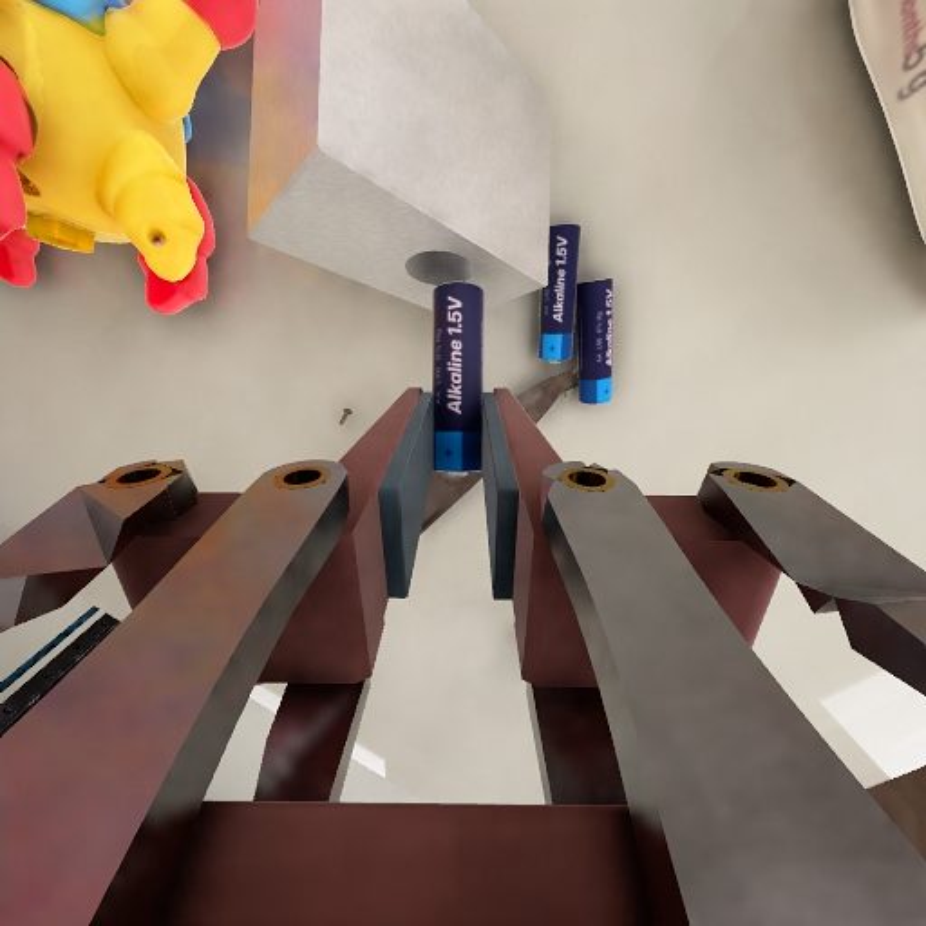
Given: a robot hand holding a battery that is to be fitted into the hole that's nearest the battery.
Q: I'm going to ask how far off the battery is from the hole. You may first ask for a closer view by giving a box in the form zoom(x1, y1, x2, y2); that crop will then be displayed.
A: zoom(280, 210, 560, 490)
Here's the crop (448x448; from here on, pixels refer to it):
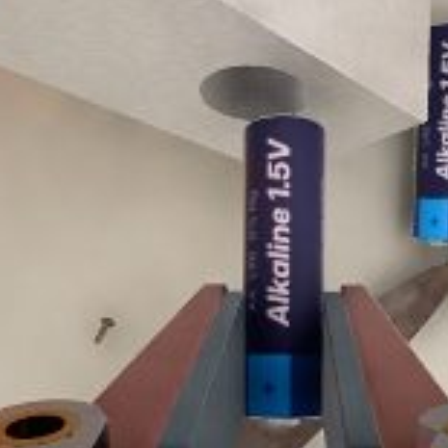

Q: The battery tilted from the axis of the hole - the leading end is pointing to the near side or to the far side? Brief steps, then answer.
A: If it were straight, the battery would be seen about 65° from end-on
It's seen about 70° from end-on
Its rear end leans 70 - 65 = 5° to the far side, so its leading end points to the near side
=> near side

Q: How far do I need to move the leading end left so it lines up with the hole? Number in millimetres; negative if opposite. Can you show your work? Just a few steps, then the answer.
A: Leading end at [284, 130], hole at [254, 95]
Gap along the axis ≈ 5.7 mm
Pushed straight in, it lands at [285, 97]
Its miss has a component of 30.4 px right
Scale that way ≈ 5.88 px/mm
Offset = 30.4 / 5.88 = 5.2 mm
=> 5.2
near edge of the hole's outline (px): [254, 65]
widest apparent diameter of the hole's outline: 110 px
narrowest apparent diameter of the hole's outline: 55 px
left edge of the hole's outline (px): [199, 93]
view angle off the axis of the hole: 63°
